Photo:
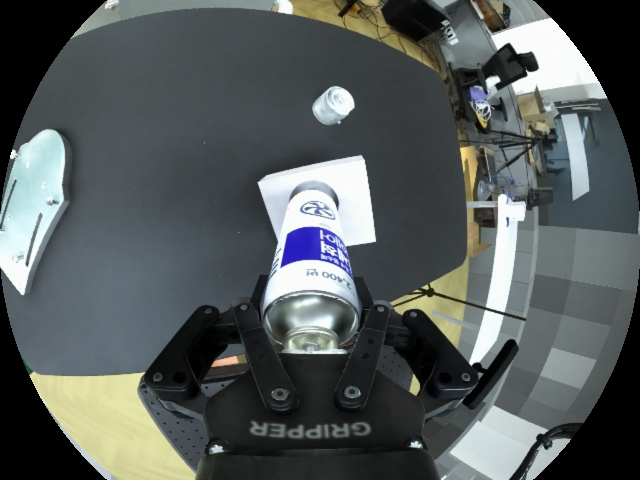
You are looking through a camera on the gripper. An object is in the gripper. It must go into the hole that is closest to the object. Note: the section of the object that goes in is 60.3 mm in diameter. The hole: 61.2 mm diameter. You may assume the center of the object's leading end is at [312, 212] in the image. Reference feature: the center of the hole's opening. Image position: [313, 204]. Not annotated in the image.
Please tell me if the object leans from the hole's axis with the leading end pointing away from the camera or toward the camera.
away

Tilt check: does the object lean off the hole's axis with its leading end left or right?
left

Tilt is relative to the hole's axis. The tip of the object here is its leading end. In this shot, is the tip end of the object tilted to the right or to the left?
It's tilted to the left.

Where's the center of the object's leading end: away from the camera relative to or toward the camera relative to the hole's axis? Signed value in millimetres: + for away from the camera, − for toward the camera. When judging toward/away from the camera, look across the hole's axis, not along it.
8.5

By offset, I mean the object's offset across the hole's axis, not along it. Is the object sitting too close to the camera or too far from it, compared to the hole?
Too far
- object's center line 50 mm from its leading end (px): [311, 231]
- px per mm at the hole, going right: 0.8
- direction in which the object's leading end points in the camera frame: [-0.03, -0.51, 0.86]
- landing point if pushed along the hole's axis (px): [312, 210]
